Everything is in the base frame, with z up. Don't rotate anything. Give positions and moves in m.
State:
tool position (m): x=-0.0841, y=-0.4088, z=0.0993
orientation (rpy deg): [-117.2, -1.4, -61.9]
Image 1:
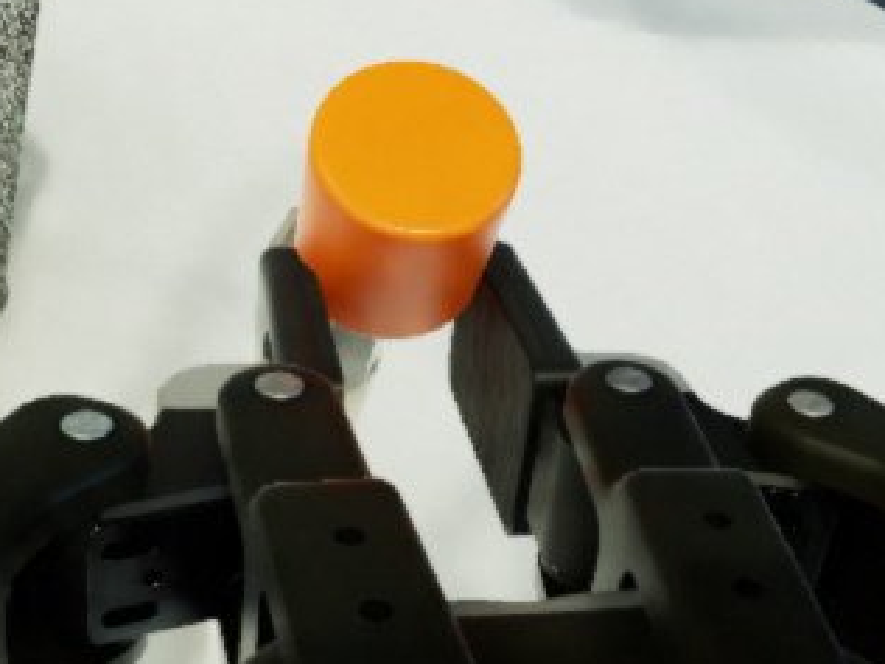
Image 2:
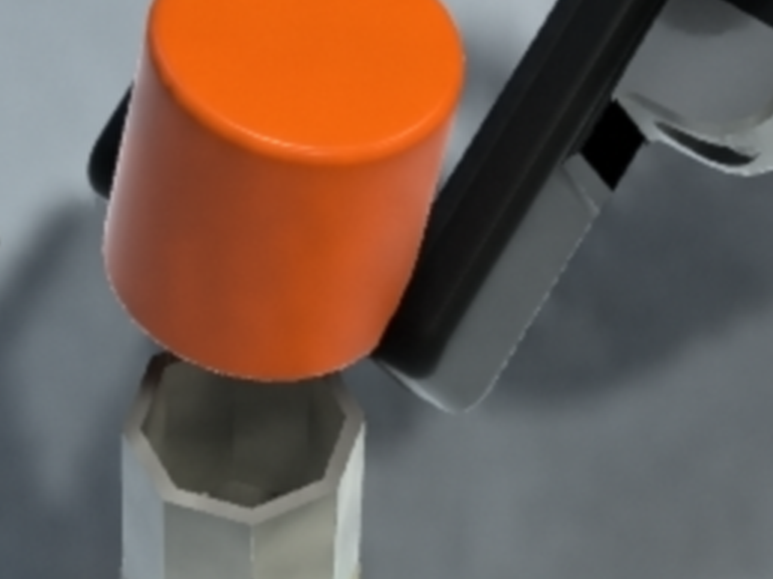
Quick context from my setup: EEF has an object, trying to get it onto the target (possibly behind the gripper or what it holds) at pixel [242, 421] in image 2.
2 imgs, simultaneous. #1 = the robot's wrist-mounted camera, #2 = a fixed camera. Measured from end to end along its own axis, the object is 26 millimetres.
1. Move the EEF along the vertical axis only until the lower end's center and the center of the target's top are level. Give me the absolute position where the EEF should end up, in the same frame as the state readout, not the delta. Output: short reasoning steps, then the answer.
Now at x=-0.0841, y=-0.4088, z=0.0993
Move by x=0.0000, y=0.0000, z=-0.0084
x: -0.0841 + 0.0000 = -0.0841
y: -0.4088 + 0.0000 = -0.4088
z: 0.0993 - 0.0084 = 0.0909
Final answer: x=-0.0841, y=-0.4088, z=0.0909
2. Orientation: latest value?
[-117.2, -1.4, -61.9]
